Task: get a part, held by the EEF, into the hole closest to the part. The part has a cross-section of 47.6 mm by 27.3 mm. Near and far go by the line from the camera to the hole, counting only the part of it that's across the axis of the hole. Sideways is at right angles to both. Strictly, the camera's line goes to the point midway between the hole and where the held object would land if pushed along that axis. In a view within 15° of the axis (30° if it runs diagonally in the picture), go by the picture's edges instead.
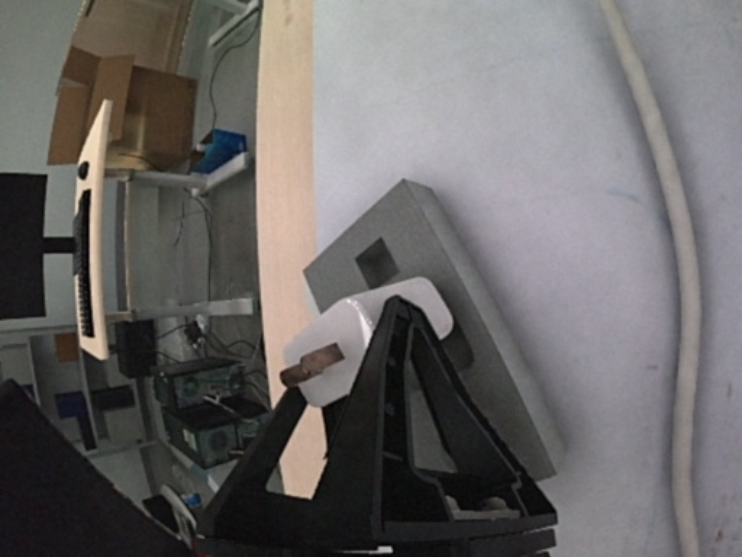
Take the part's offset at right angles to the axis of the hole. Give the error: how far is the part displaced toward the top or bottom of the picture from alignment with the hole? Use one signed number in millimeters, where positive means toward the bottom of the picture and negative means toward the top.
-16.3 mm
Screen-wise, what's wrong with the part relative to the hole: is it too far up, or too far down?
It's too far up on the screen.
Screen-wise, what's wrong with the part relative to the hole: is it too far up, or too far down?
It's too far up on the screen.
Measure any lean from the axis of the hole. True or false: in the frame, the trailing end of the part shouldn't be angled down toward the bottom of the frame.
True
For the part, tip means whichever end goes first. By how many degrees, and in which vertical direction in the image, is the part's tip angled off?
6° up
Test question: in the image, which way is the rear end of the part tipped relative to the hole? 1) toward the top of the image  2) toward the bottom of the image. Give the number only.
2
